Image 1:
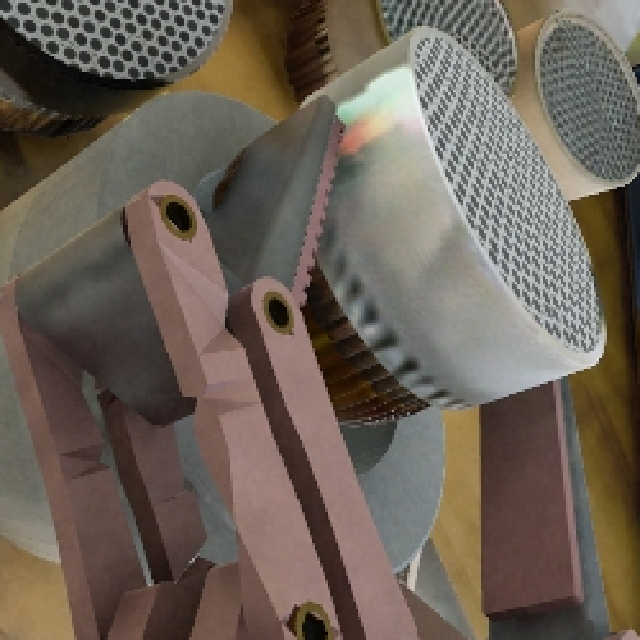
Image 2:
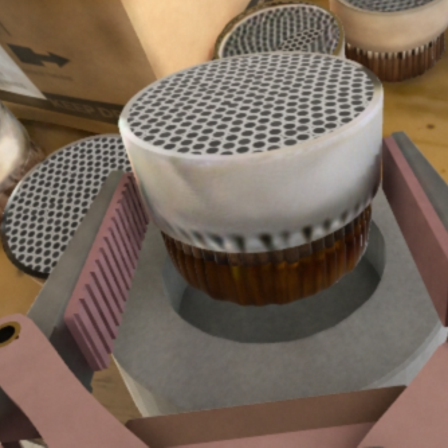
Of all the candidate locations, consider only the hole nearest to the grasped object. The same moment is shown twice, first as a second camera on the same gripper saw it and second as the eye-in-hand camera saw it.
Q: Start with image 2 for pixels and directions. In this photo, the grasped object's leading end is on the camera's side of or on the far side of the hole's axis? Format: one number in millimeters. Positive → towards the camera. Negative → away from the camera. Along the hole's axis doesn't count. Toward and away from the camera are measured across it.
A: -8.3
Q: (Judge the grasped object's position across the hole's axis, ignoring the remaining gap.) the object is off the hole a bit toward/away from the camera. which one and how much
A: away, 8.3 mm
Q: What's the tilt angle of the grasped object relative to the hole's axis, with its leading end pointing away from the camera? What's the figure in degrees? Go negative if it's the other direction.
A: 1
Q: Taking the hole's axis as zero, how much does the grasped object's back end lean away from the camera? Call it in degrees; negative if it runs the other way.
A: -1
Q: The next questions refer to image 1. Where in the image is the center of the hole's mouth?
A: (303, 310)
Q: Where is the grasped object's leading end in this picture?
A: (313, 282)
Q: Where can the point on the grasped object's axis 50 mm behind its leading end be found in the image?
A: (486, 197)
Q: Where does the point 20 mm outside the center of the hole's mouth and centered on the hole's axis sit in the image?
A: (367, 277)
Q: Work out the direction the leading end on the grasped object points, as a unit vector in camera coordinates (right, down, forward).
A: [-0.76, 0.43, 0.50]
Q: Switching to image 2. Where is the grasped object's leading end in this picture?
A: (269, 231)
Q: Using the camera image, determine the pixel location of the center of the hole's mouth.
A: (272, 250)
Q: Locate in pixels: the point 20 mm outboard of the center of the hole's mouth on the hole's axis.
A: (265, 206)
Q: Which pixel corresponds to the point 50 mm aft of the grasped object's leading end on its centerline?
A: (251, 112)
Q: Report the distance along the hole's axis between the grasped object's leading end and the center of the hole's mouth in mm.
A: 2.5 mm
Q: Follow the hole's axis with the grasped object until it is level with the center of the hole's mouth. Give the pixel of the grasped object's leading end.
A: (270, 236)
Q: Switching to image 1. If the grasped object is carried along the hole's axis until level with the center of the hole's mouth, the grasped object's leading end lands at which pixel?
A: (305, 286)
